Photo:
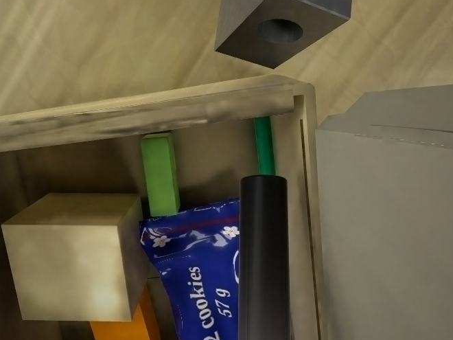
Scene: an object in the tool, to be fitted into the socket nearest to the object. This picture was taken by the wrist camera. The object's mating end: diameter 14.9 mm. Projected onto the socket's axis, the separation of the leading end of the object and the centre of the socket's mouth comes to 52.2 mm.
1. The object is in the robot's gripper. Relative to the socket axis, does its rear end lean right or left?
right
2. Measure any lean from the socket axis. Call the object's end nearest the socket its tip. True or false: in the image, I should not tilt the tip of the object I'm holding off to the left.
True
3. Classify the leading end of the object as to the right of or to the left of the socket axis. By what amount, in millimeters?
0.2 mm right
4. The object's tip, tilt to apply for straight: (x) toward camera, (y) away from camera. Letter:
x
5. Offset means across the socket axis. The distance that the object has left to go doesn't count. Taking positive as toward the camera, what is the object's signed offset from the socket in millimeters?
+2.0 mm
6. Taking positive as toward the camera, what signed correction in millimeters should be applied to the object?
-2.0 mm
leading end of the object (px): (263, 179)
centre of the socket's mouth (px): (279, 32)
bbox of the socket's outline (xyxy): [255, 18, 303, 43]
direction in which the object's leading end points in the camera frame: [0.03, -0.96, 0.26]
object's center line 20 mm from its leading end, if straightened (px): (256, 243)
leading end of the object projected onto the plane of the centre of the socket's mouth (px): (280, 28)
